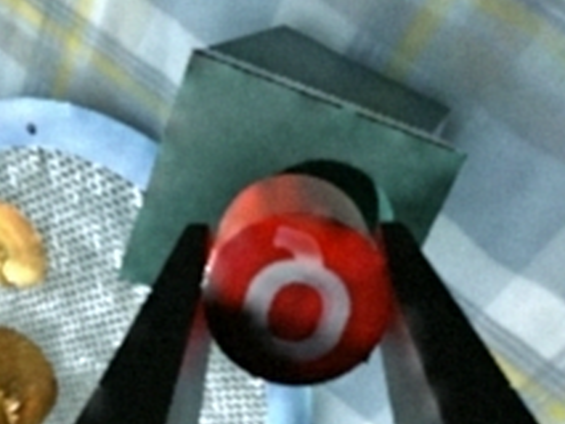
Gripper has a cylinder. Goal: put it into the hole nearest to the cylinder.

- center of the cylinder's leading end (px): (292, 246)
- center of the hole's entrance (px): (320, 230)
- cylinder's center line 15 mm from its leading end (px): (294, 273)
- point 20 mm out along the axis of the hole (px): (329, 260)
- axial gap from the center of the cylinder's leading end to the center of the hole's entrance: 16.5 mm
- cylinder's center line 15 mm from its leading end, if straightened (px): (295, 273)
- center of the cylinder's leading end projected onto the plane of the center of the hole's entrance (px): (288, 223)
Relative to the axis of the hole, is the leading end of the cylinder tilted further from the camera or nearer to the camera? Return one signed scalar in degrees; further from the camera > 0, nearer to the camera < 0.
0
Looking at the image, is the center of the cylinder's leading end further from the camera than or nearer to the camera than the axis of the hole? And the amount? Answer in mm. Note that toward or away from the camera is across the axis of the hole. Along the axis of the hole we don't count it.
3.3 mm nearer
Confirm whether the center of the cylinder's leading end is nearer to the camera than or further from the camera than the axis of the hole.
nearer
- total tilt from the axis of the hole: 1°
